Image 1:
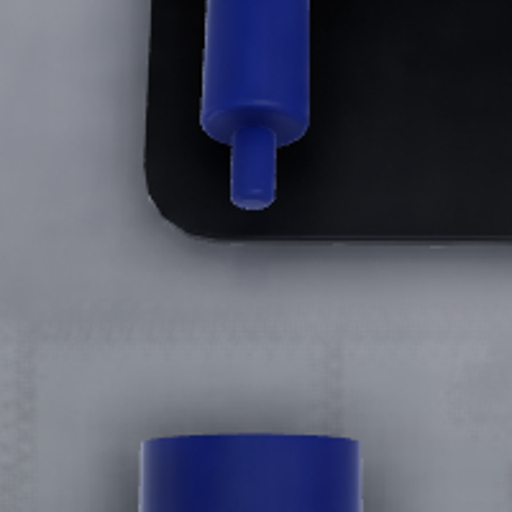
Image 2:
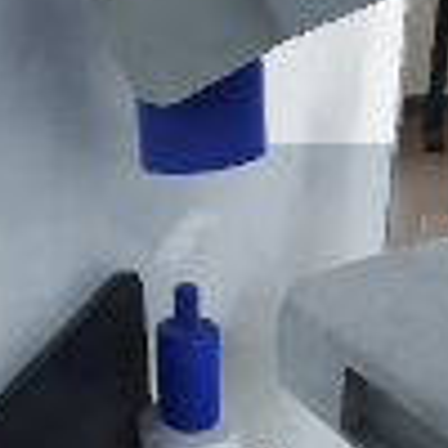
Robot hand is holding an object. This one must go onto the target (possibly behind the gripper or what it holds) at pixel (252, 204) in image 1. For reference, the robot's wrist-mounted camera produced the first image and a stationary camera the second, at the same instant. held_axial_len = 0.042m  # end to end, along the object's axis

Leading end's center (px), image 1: (251, 444)
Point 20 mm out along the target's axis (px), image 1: (249, 413)
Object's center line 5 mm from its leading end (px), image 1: (250, 505)
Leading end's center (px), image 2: (201, 156)
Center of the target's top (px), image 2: (185, 285)
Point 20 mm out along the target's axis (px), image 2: (181, 174)
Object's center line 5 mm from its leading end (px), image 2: (199, 125)
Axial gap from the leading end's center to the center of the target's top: 23.0 mm
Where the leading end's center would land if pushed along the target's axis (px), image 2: (205, 287)
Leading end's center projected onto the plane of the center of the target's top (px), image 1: (254, 193)

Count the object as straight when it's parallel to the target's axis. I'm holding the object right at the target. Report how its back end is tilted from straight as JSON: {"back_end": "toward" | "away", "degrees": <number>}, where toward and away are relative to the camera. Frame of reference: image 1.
{"back_end": "away", "degrees": 2}

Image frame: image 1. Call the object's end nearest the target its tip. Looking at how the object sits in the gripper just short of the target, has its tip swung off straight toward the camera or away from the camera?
Its tip has swung 2° toward the camera.

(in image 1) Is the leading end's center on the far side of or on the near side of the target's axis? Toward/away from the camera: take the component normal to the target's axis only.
Near side

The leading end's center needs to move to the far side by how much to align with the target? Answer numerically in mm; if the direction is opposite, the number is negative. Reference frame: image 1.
3.3

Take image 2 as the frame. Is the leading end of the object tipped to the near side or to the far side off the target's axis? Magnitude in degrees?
0 degrees
